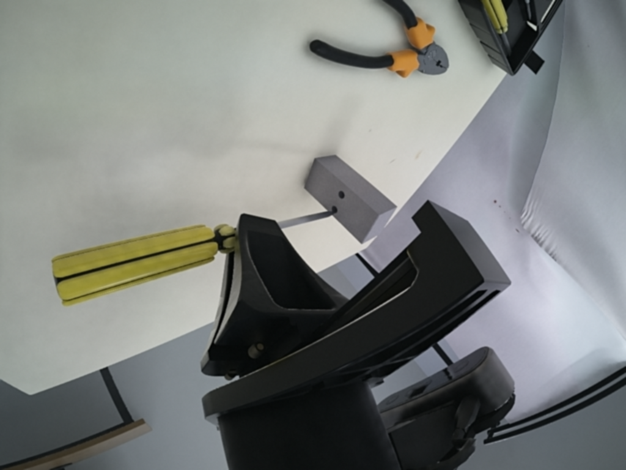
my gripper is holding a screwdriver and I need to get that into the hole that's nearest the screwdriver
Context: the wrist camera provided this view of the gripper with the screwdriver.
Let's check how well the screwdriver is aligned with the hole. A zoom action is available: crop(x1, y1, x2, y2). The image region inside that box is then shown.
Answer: crop(280, 170, 380, 270)
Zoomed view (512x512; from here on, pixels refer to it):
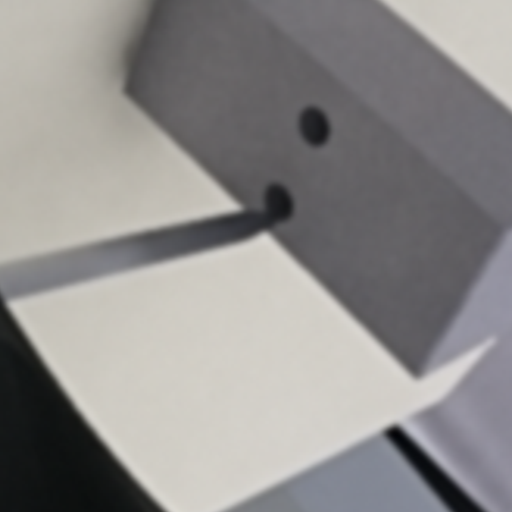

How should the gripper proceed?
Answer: Swing the screwdriver's rear end 4 deg toward the bottom of the picture and 13 deg away from the viewer, pivoting on its leading end. Move the screwdriver 2.0 mm toward the top of the picture. Then guide it straight in.

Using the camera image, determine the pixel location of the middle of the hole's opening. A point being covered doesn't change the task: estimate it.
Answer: (278, 202)

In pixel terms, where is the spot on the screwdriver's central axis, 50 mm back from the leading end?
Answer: (49, 271)

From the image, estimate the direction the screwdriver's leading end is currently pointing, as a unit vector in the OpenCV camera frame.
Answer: [0.59, -0.19, 0.78]

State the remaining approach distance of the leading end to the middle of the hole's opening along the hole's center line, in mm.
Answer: 1.7 mm

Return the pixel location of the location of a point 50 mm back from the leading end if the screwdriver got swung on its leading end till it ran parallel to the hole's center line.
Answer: (4, 321)

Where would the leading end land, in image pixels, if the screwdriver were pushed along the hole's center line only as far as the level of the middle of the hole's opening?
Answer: (282, 215)

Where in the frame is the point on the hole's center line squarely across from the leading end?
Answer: (270, 205)
